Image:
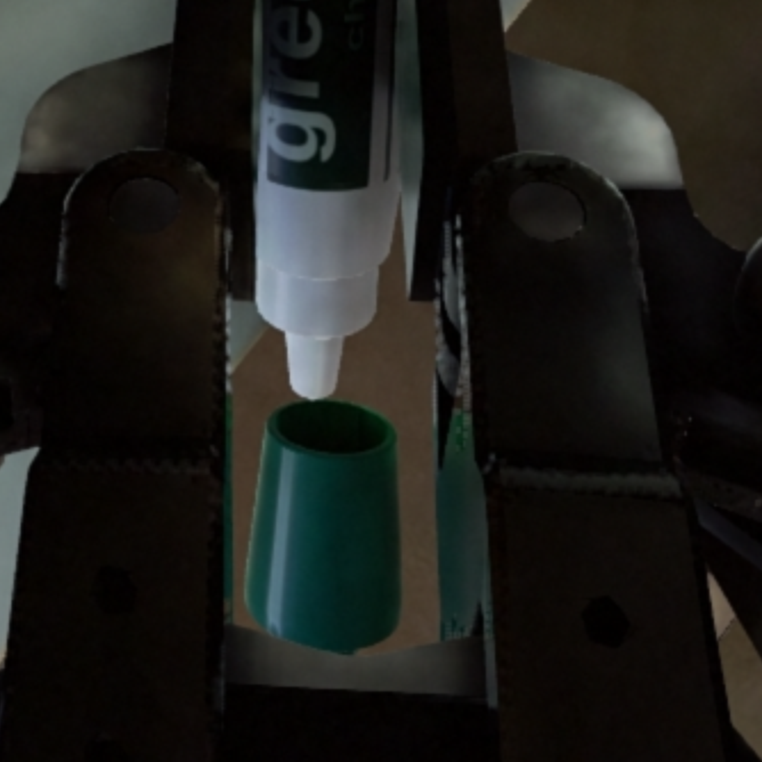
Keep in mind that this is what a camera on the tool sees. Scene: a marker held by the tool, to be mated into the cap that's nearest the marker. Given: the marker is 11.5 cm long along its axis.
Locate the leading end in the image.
[312, 400]
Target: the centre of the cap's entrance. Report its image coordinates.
[331, 426]
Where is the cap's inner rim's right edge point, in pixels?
[389, 432]
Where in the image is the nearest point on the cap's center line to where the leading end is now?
[333, 382]
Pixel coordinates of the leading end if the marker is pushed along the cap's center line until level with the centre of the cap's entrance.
[310, 445]
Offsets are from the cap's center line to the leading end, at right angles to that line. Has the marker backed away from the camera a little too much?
No
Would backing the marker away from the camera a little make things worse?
No
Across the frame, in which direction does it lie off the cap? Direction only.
left
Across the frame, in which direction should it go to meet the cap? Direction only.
right
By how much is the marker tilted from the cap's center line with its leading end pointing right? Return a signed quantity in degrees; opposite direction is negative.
0.5
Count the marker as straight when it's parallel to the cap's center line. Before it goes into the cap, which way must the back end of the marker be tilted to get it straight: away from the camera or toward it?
The back end must be tilted 10.5° away from the camera.
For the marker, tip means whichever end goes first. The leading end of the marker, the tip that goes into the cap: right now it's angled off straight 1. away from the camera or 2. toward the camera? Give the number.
1
